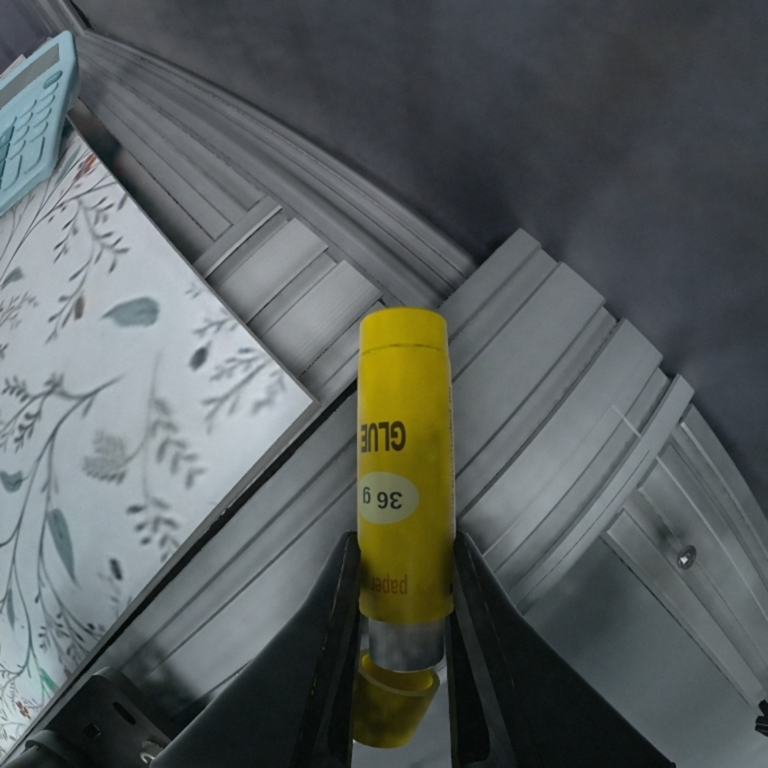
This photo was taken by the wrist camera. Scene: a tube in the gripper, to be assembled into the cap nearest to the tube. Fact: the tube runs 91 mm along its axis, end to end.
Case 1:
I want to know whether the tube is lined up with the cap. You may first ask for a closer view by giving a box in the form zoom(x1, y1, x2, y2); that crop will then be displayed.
zoom(220, 348, 640, 768)
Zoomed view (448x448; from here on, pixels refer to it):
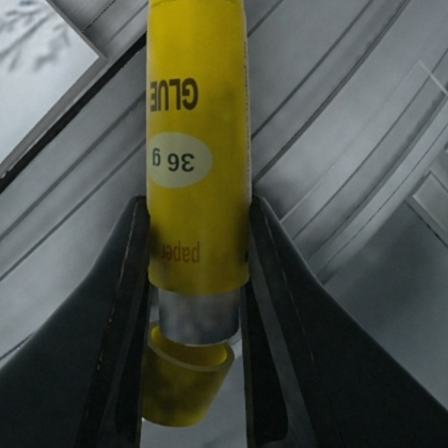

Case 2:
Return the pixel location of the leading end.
[198, 330]

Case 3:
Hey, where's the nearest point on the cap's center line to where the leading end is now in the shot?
[199, 321]

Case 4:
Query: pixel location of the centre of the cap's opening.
[189, 344]

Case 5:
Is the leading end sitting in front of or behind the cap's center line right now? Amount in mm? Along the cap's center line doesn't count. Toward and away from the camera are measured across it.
In front, 5.4 mm

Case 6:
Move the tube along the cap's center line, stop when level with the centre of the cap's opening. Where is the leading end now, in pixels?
[188, 353]

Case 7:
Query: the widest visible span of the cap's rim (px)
79 px

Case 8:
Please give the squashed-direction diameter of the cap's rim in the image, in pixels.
36 px

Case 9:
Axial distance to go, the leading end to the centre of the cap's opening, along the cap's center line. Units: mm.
7.9 mm

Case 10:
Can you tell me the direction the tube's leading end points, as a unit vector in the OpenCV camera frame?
[0.01, 0.97, -0.24]

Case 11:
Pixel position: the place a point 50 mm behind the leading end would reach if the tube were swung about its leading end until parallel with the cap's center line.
[268, 147]

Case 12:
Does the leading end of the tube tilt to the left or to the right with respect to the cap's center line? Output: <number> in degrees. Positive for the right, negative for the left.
19

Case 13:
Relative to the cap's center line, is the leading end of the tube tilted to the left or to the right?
Right
